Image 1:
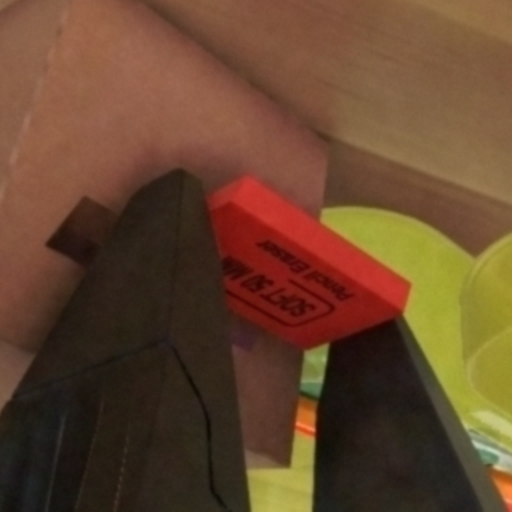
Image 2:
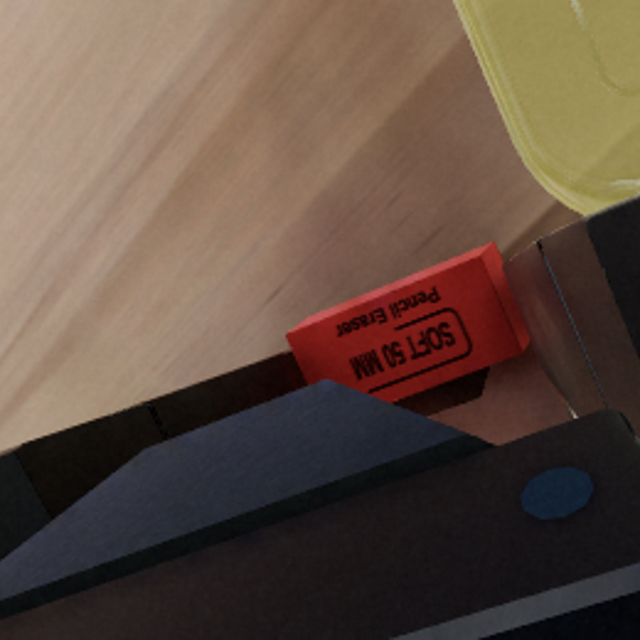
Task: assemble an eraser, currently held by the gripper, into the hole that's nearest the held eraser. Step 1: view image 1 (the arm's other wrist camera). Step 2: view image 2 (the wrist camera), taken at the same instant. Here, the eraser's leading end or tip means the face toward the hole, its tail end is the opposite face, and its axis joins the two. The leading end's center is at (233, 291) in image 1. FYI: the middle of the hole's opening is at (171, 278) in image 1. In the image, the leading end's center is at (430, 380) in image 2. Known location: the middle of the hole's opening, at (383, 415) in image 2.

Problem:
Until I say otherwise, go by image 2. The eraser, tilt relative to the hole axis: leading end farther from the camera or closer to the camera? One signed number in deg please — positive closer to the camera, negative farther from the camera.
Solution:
11
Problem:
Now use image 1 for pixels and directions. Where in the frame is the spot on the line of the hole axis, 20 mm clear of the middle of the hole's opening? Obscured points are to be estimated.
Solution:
(266, 256)
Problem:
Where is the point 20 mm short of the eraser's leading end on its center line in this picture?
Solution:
(330, 247)
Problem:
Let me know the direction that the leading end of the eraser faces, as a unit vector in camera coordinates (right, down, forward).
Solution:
[-0.73, 0.47, 0.50]
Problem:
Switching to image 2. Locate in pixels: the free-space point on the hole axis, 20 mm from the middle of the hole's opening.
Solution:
(340, 332)
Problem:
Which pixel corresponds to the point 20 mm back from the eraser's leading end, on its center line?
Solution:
(389, 288)
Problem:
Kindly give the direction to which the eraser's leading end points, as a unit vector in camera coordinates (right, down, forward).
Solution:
[0.41, 0.91, 0.07]
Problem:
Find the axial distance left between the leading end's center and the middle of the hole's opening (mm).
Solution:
2.4 mm
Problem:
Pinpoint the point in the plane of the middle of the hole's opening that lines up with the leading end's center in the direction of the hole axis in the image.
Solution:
(435, 390)
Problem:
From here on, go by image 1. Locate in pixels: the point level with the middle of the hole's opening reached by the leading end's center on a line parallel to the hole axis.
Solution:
(222, 293)
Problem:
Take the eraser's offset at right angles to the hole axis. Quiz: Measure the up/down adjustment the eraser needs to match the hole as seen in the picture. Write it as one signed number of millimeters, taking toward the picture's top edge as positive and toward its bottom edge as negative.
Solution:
+4.0 mm
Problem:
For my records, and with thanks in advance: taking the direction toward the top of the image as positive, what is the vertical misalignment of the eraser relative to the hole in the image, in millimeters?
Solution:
-4.0 mm
